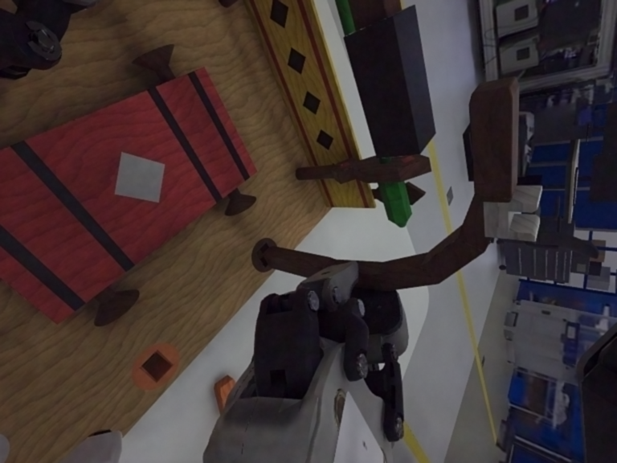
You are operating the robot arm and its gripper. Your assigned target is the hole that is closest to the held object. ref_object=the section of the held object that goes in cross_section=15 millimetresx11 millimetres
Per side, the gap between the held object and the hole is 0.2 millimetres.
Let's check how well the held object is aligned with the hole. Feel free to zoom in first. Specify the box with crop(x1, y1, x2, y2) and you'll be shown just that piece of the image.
crop(240, 220, 340, 320)
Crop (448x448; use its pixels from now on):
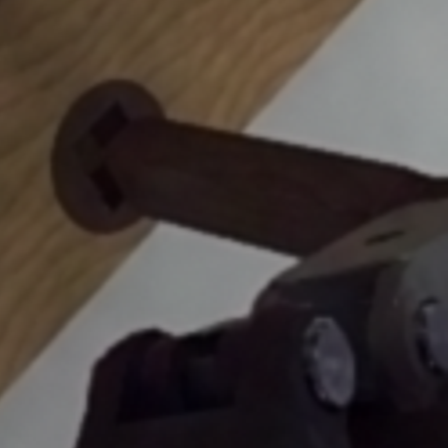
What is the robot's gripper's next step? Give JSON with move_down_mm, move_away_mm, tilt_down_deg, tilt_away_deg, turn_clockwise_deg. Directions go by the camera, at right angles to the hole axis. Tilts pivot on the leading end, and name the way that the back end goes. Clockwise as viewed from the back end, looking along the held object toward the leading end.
{"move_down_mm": -0.4, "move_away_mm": -1.9, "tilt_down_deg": -1, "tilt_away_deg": -1, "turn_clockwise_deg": 0}
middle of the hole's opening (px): (113, 156)
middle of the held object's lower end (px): (129, 162)
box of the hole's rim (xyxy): [72, 101, 153, 211]
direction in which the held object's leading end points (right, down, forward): [-0.75, -0.10, 0.65]
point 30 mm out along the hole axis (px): (231, 179)
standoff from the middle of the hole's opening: 2 mm
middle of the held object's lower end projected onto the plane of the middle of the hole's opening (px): (121, 160)
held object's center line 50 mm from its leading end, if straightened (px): (341, 204)
